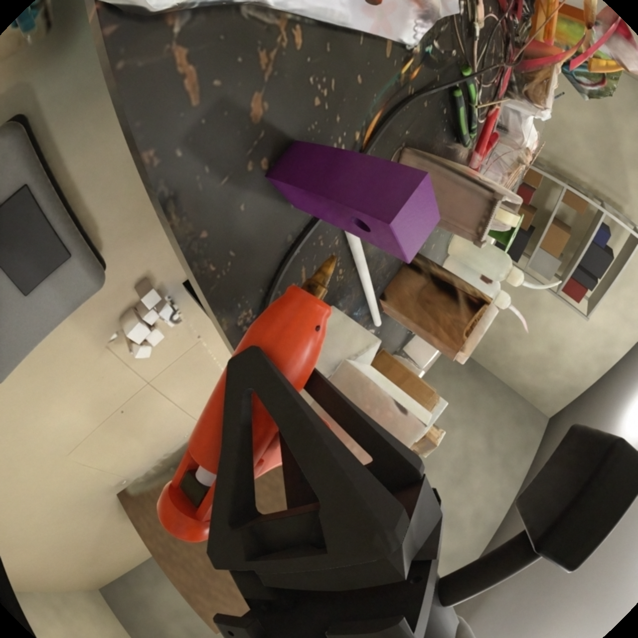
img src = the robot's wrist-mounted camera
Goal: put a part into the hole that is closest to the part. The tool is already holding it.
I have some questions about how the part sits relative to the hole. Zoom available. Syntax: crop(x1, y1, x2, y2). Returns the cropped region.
crop(240, 160, 410, 330)
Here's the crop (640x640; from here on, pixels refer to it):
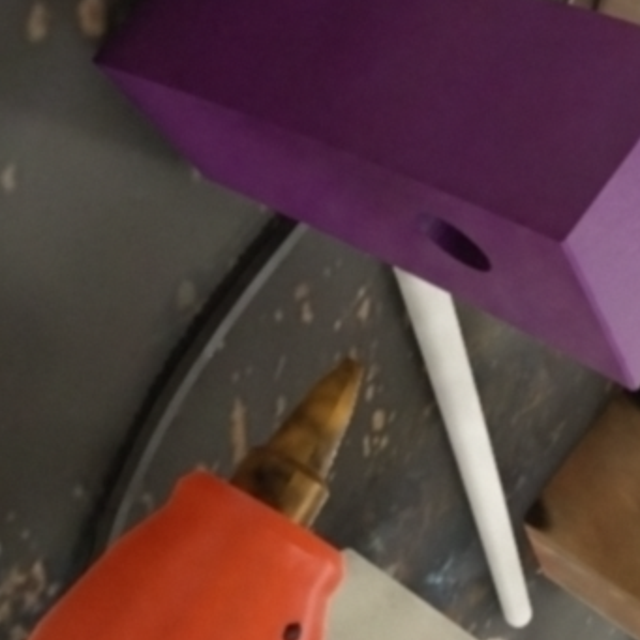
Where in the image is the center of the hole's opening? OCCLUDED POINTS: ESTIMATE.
(452, 242)
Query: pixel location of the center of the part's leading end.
(354, 362)
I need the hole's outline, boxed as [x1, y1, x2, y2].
[414, 211, 491, 271]
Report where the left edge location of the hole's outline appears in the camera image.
(415, 214)
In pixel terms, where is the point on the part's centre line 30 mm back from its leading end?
(214, 596)
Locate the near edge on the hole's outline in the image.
(461, 231)
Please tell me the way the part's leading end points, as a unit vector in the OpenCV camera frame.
[0.51, -0.86, -0.01]
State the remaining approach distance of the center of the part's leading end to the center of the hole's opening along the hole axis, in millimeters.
20.6 mm
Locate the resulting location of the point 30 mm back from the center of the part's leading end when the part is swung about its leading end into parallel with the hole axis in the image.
(192, 580)
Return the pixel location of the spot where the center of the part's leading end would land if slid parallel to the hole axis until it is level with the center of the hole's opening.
(461, 220)
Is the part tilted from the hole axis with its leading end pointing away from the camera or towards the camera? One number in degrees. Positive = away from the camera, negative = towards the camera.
3
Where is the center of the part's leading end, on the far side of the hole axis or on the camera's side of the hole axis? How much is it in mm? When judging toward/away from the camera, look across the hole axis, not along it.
camera's side, 9.1 mm
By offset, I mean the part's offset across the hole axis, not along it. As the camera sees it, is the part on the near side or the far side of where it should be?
the near side
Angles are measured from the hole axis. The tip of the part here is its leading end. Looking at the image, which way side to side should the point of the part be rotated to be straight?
Right
